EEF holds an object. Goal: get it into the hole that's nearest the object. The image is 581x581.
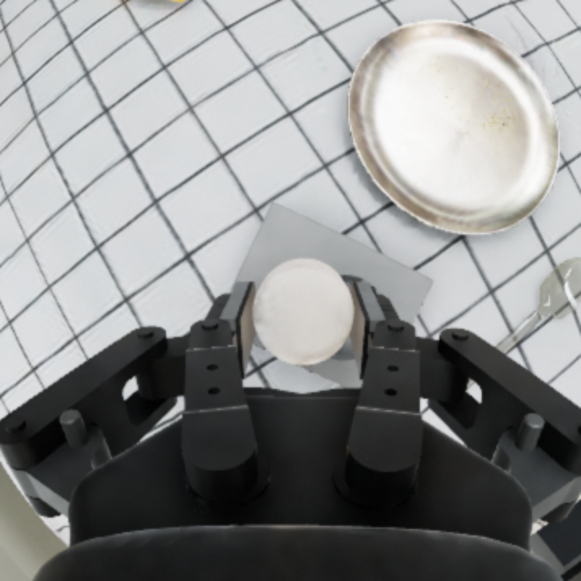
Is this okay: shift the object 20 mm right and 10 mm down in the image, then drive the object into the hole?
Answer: Not yet. Tilt the object's tail end 7° up in the image, pivoting on its leading end. Then make that move, and push it straight in.
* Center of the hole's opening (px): (345,318)
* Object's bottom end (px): (303,305)
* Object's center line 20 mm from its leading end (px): (302,317)
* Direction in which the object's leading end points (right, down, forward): [0.03, -0.17, 0.98]
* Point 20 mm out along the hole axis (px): (348,324)
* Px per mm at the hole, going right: 2.0
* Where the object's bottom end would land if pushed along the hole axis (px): (304,298)
